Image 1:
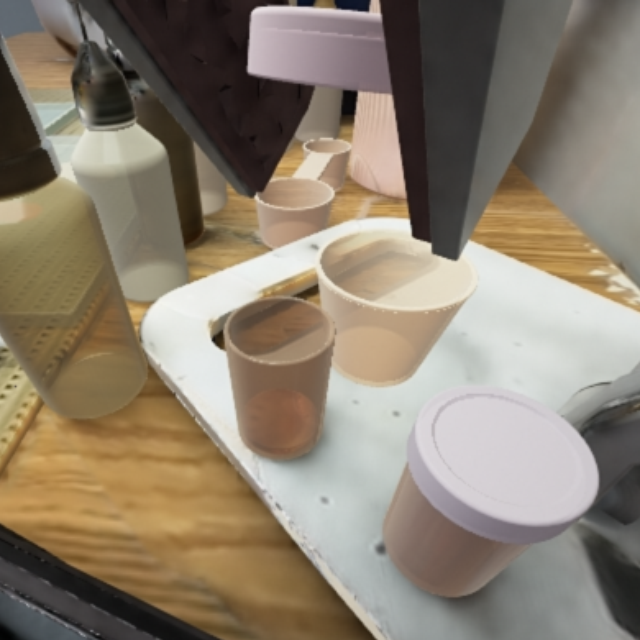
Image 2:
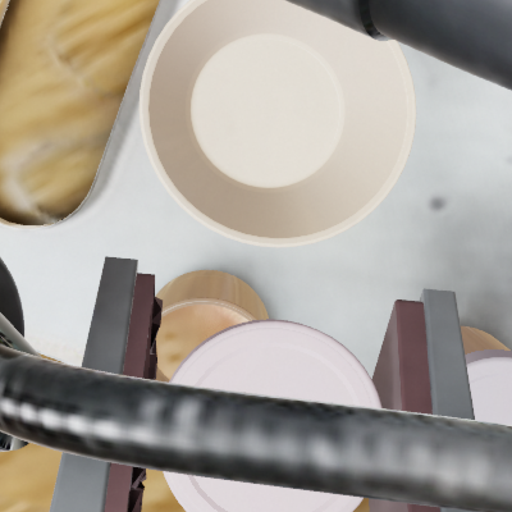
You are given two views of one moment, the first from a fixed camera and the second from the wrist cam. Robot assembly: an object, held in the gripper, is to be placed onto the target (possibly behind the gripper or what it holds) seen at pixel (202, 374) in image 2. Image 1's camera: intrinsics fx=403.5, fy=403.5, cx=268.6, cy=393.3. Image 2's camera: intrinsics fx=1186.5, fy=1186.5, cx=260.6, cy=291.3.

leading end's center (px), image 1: (345, 84)
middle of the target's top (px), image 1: (279, 326)
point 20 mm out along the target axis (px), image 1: (279, 223)
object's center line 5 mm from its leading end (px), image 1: (355, 28)
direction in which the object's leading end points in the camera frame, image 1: [-0.08, 0.76, 0.64]
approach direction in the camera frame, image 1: [0.02, 0.67, 0.74]
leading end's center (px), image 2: (268, 428)
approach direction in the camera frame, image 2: [-0.03, -0.16, 0.99]
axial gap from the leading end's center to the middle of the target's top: 3.75 cm
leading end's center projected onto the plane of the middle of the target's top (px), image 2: (257, 354)
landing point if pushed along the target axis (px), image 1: (321, 331)

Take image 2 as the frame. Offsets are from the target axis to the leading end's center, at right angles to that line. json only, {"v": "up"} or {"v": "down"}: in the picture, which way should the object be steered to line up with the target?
{"v": "down"}

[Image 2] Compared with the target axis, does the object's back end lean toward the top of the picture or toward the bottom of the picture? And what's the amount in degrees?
up, 9°

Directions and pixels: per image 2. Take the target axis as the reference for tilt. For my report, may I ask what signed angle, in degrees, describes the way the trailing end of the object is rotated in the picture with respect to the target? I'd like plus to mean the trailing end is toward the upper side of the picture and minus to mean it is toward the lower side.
+9°
